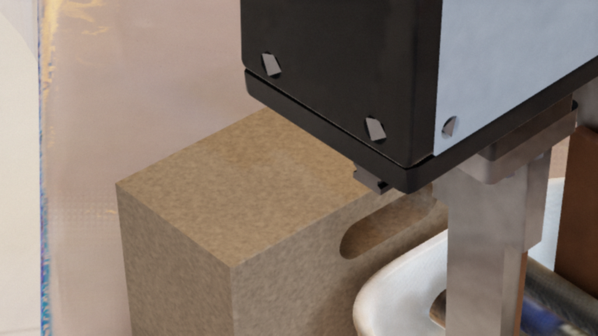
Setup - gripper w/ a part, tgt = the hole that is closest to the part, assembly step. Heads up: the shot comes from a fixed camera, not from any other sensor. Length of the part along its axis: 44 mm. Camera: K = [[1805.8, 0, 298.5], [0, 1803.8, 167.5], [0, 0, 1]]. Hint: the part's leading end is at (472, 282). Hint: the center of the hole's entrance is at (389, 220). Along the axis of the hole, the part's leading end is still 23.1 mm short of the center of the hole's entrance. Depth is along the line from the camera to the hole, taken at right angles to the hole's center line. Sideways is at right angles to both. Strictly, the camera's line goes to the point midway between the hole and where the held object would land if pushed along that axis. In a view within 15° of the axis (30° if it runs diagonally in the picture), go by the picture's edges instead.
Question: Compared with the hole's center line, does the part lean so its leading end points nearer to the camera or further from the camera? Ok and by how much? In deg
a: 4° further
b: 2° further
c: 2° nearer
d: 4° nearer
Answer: d
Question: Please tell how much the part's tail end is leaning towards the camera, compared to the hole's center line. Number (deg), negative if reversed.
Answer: -4
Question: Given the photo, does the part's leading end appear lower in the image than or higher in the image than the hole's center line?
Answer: Lower
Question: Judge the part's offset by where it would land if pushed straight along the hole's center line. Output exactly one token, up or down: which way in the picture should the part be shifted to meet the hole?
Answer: up
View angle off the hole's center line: 55°
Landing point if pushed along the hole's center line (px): (406, 238)
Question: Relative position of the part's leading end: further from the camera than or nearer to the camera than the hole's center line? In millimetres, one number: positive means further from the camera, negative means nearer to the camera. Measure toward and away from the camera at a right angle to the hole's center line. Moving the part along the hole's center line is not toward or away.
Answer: 10
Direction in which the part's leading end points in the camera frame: [-0.69, -0.45, 0.57]
